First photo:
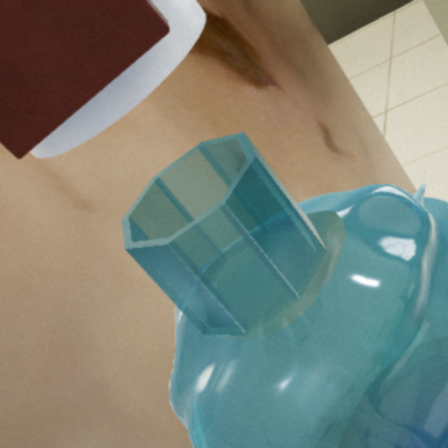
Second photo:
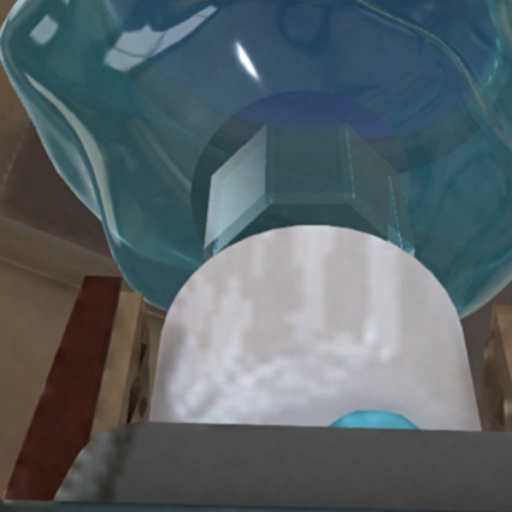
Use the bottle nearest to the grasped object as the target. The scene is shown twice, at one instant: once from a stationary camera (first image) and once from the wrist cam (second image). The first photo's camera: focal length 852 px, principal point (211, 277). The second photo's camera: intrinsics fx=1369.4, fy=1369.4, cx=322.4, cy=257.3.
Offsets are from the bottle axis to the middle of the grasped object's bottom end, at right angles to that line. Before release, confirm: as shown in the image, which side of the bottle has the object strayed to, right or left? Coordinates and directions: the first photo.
Right
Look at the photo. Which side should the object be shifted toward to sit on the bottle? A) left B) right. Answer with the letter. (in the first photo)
A
